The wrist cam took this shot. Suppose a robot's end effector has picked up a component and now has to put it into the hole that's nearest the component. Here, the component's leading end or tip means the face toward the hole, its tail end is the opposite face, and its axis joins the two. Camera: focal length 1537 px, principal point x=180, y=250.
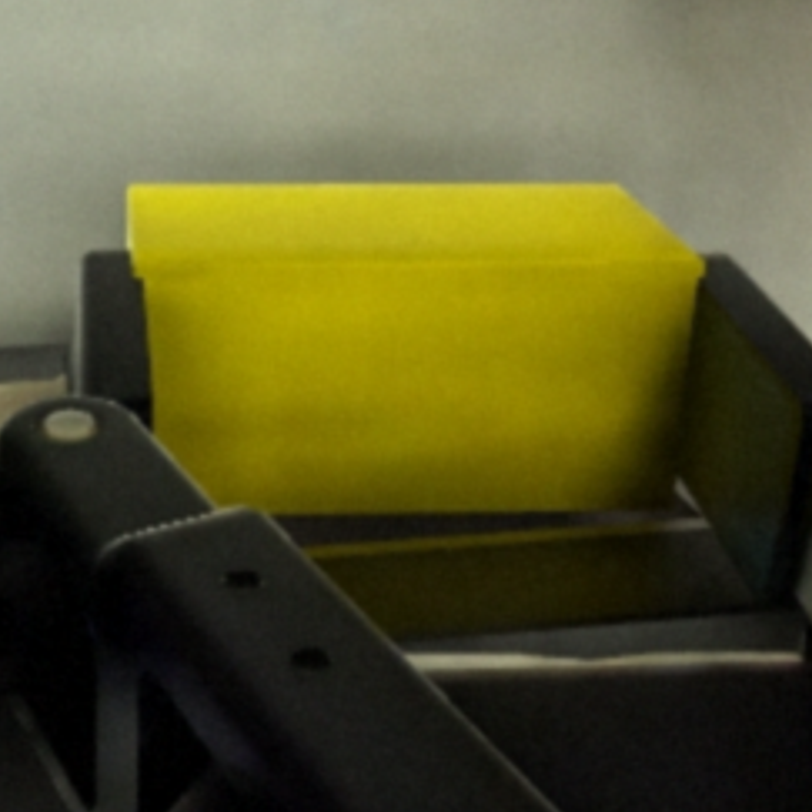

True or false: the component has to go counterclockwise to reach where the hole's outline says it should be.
True.
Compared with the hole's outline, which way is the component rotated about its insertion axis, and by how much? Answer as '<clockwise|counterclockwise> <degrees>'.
clockwise 7
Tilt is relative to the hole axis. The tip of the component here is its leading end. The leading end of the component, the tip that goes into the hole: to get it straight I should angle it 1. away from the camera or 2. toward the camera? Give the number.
2
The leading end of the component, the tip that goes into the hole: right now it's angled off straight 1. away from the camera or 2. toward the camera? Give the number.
1
